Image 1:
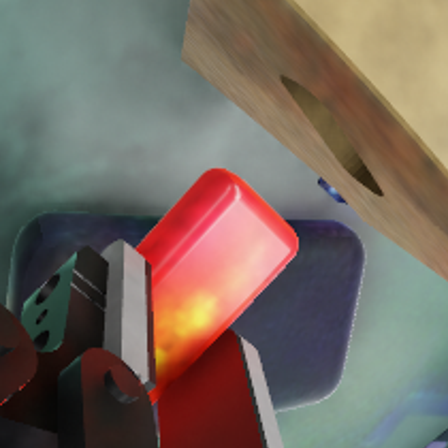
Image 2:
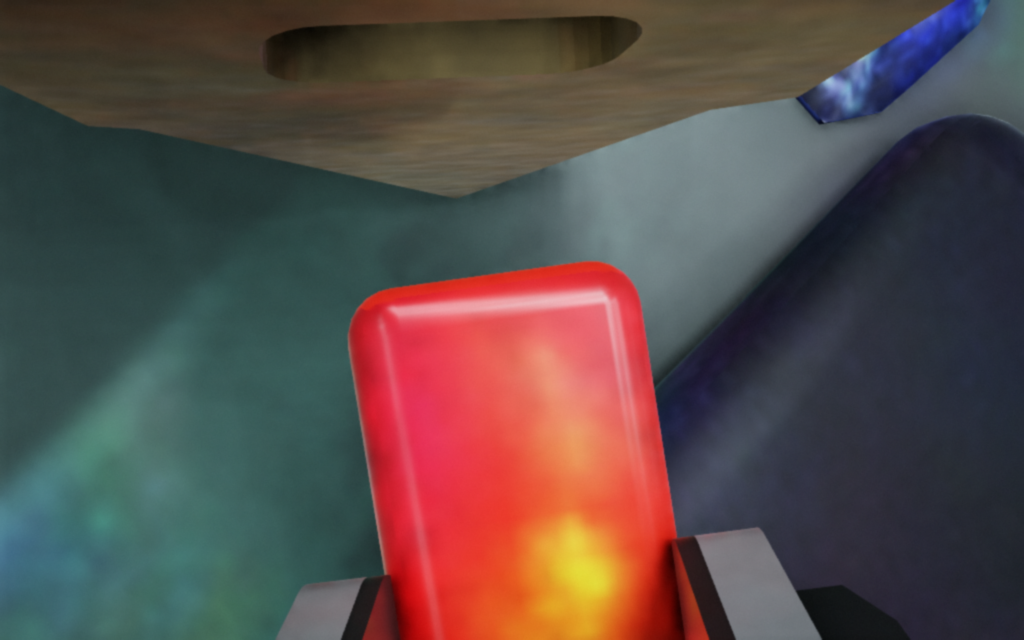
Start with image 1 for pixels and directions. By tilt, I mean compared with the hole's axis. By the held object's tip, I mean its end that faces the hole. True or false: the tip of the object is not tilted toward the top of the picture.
False
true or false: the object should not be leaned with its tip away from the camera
false
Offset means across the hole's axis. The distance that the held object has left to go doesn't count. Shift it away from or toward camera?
Toward
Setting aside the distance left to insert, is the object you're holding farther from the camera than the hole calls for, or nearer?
Farther
